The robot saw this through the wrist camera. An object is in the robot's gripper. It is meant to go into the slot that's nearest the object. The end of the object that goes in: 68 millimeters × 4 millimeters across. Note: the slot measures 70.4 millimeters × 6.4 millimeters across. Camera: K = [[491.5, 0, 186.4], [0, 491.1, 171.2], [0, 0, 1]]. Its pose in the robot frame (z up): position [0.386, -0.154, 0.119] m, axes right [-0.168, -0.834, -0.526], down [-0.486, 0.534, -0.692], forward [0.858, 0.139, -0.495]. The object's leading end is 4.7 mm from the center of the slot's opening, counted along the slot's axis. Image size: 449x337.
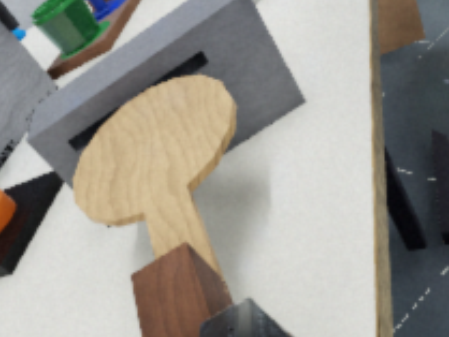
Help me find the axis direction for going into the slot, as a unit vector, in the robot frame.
[1.00, 0.00, 0.00]

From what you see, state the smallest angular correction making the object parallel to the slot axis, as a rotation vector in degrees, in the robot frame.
[0, 8, 1]

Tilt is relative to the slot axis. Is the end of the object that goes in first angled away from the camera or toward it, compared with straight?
toward

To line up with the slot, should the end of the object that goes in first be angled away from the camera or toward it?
away

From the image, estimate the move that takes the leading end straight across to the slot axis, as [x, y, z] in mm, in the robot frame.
[0.0, 1.1, -2.2]

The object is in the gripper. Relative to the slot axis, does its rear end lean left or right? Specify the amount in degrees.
Right, 2 deg

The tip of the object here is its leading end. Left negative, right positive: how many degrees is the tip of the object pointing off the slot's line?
-2°
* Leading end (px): [136, 101]
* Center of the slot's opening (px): [136, 102]
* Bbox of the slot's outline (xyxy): [66, 50, 209, 151]
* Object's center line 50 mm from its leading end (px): [158, 170]
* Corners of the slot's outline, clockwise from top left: [66, 141], [201, 50], [209, 62], [76, 151]
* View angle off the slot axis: 22 deg
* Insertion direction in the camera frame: [-0.17, -0.49, 0.86]
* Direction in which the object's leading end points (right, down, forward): [-0.22, -0.58, 0.78]
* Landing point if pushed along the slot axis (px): [136, 97]
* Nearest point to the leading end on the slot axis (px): [137, 106]
